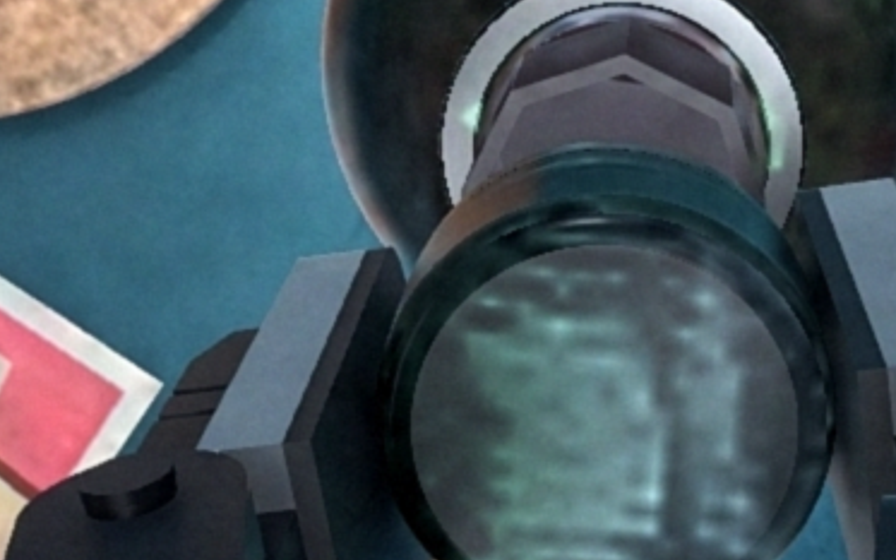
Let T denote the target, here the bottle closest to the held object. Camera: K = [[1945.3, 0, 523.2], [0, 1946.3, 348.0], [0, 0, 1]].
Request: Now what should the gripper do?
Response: Tilt the held object's back end 3° away from the viewer, pivoting on its leading end. Move the held object 5 mm toward the viewer. Then push it straight on.

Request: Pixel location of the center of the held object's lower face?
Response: [607, 341]

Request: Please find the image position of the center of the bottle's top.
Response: [612, 206]

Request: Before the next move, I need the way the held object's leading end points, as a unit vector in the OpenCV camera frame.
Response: [0.05, -0.30, 0.95]

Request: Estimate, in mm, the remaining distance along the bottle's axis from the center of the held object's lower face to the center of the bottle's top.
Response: 18 mm

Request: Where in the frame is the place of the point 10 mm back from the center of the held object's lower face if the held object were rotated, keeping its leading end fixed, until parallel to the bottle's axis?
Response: [601, 394]

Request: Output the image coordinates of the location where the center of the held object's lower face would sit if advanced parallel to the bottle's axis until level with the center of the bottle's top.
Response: [616, 263]

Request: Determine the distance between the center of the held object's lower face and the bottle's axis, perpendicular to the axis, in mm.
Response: 5 mm
